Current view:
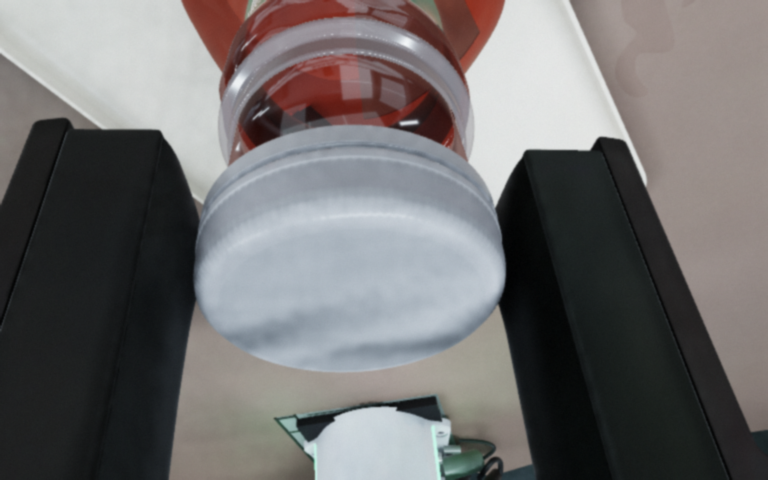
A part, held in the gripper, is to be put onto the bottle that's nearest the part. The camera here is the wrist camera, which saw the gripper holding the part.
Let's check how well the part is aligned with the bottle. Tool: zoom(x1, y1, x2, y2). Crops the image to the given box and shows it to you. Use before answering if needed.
zoom(80, 0, 530, 450)
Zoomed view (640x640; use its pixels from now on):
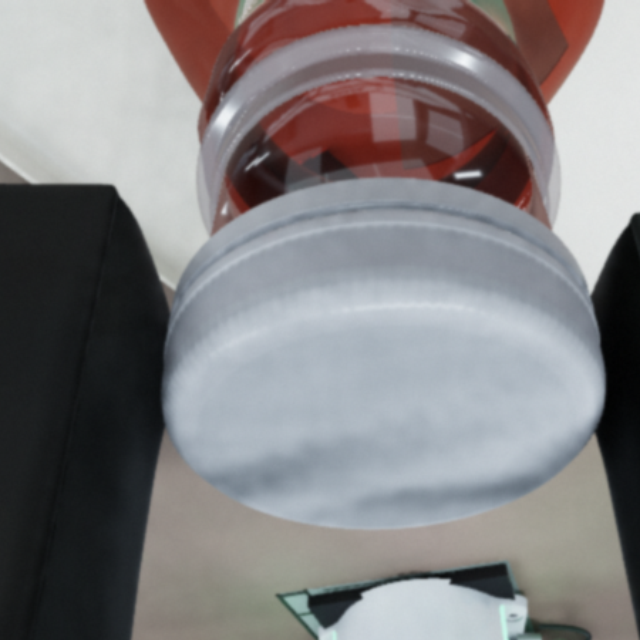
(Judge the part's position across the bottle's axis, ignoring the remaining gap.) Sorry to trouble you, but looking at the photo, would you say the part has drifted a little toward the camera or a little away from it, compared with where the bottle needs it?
away
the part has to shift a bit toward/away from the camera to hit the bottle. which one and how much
toward, 2.1 mm
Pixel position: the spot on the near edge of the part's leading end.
(381, 175)
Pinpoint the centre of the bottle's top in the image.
(386, 287)
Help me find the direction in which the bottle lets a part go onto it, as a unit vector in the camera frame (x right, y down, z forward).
[-0.06, -0.71, 0.70]
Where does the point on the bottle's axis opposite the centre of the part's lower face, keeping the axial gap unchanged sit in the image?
(387, 322)
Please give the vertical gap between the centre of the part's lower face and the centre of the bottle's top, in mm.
5.0
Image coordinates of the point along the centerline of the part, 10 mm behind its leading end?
(389, 424)
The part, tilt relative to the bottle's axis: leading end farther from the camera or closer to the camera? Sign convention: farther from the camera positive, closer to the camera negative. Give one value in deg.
-6
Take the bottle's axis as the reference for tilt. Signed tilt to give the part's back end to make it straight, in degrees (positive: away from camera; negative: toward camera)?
-6°
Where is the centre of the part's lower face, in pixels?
(385, 338)
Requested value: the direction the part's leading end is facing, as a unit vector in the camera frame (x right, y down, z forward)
[-0.07, -0.78, 0.62]
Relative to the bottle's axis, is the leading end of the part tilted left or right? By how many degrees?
1 degree left
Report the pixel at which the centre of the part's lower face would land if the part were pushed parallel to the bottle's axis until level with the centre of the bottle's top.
(384, 303)
